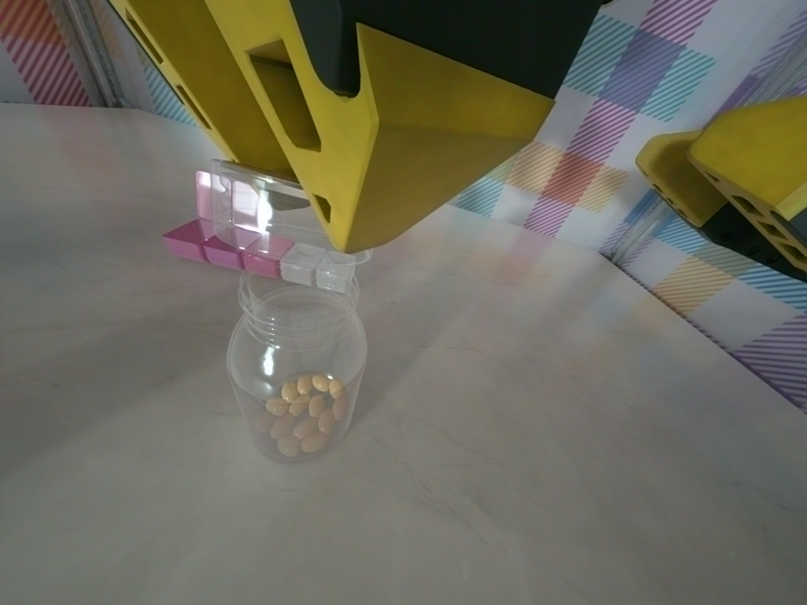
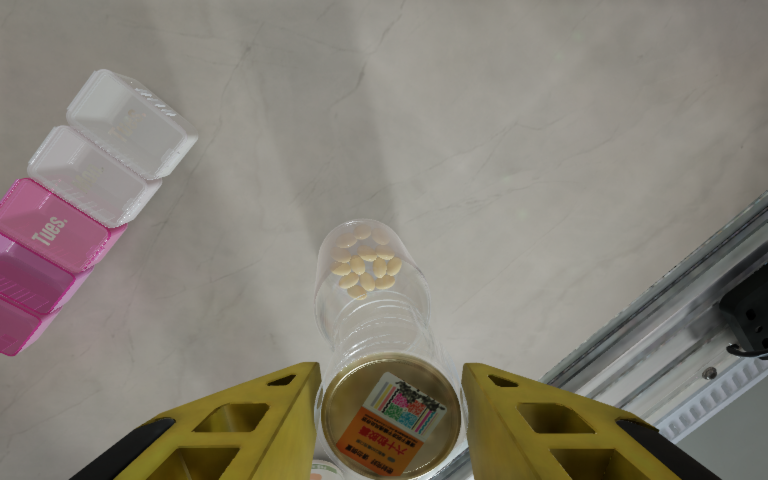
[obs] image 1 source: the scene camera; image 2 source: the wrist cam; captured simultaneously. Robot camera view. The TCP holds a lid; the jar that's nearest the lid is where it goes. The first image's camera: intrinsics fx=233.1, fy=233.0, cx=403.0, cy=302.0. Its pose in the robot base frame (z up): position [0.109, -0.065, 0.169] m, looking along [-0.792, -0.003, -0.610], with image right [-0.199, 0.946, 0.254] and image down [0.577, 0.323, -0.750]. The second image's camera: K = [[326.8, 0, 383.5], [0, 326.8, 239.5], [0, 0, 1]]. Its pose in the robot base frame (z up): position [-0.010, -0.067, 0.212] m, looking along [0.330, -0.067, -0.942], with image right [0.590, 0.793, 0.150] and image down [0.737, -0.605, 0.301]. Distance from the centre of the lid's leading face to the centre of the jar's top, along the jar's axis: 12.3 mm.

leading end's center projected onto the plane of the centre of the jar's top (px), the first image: [303, 277]
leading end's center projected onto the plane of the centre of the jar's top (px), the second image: [384, 358]
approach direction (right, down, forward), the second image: [-0.15, -0.30, 0.94]
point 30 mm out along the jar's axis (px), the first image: [303, 172]
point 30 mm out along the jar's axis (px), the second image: [405, 437]
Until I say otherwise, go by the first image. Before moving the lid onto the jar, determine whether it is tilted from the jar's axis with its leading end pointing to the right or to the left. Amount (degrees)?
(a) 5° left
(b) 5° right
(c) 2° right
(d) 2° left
a
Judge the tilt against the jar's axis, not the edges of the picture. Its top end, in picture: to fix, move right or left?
left
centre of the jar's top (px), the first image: [303, 277]
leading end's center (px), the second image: [391, 385]
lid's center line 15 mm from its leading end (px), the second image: [390, 419]
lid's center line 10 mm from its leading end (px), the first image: [305, 203]
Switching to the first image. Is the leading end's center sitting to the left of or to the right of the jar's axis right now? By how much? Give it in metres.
0.000 m
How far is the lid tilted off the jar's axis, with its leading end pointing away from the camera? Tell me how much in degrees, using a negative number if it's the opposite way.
-14
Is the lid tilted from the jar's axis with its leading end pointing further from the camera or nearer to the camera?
nearer
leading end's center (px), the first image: [302, 241]
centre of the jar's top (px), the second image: [385, 357]
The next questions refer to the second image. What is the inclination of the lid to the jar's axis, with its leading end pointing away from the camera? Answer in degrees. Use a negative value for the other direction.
12
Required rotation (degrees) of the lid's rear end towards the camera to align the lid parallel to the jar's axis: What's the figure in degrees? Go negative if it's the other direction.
-12
